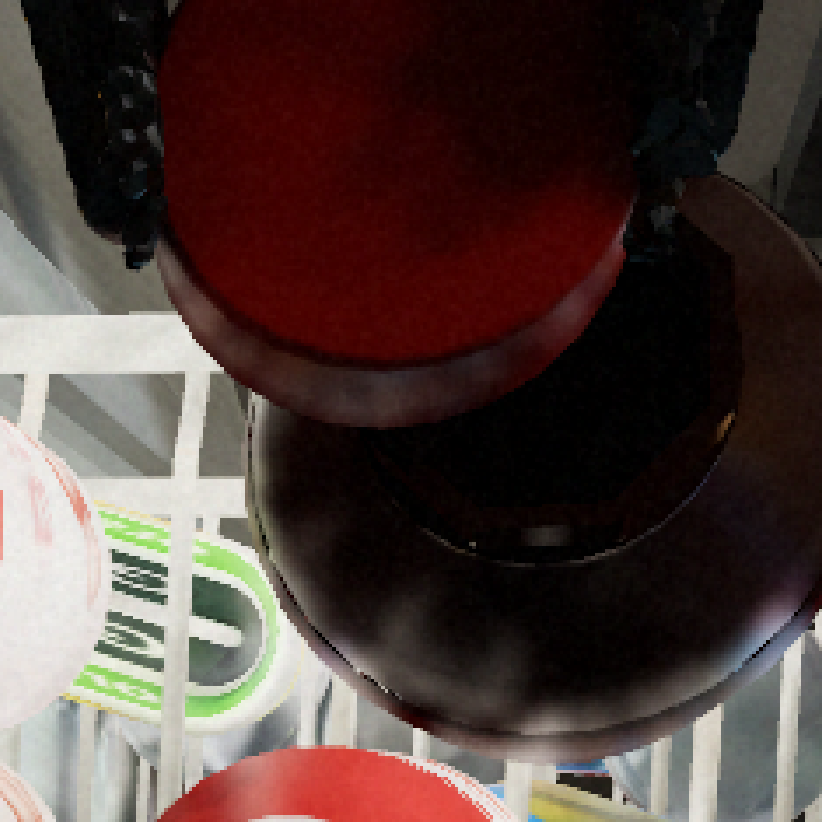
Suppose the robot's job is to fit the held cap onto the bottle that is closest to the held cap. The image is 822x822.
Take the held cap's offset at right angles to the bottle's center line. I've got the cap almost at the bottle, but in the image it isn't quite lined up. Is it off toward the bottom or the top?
top

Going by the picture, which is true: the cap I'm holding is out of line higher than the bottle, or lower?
higher

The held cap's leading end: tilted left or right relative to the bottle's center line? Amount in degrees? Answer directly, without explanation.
5° left

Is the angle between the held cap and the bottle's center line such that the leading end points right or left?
Left

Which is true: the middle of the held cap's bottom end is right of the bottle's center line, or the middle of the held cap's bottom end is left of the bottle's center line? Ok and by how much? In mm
9.6 mm left

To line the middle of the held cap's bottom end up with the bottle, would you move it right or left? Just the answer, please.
Right

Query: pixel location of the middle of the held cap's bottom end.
[389, 185]

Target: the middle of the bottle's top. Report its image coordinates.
[544, 351]

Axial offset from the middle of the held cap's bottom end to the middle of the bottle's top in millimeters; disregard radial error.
Hard to tell when looking along the axis: roughly 0 to 16 mm. A side view would settle it.

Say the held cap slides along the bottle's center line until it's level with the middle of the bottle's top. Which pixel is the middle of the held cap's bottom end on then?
[394, 203]

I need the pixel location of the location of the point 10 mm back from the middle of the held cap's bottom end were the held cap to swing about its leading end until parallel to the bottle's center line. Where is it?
[376, 140]

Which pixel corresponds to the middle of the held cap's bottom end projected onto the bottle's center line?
[544, 338]
